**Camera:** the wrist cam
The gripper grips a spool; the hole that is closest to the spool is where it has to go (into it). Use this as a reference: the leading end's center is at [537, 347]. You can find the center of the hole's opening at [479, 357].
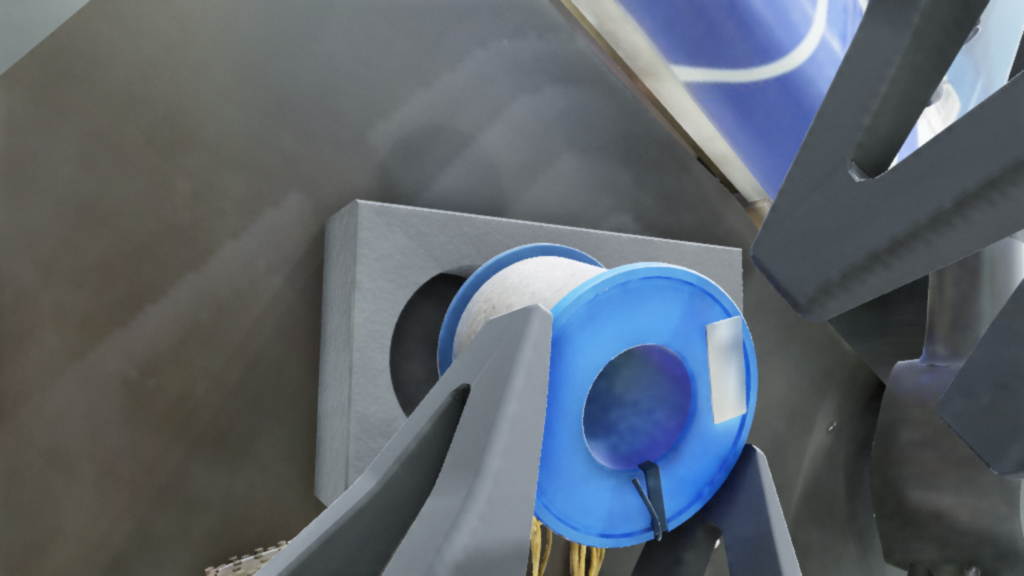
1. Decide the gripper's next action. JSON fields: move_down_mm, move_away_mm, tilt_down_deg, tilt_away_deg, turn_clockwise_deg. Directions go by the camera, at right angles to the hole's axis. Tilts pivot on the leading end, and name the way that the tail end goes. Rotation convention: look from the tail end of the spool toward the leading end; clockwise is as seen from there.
{"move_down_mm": 2.9, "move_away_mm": 4.1, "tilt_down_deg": -14, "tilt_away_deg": 5, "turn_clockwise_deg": 0}
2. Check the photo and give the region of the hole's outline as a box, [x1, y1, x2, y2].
[389, 264, 557, 451]
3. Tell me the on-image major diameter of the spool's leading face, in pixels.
209
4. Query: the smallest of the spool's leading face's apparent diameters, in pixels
182
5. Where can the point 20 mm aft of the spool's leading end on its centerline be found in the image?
[580, 372]
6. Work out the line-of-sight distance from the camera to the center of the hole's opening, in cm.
17.7 cm
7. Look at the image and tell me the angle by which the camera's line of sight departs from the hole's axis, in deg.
27
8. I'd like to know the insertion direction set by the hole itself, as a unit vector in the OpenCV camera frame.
[-0.49, 0.07, 0.87]
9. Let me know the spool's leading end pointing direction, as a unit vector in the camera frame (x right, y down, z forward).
[-0.39, -0.17, 0.91]
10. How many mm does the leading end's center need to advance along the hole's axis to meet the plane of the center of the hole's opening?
37.3 mm
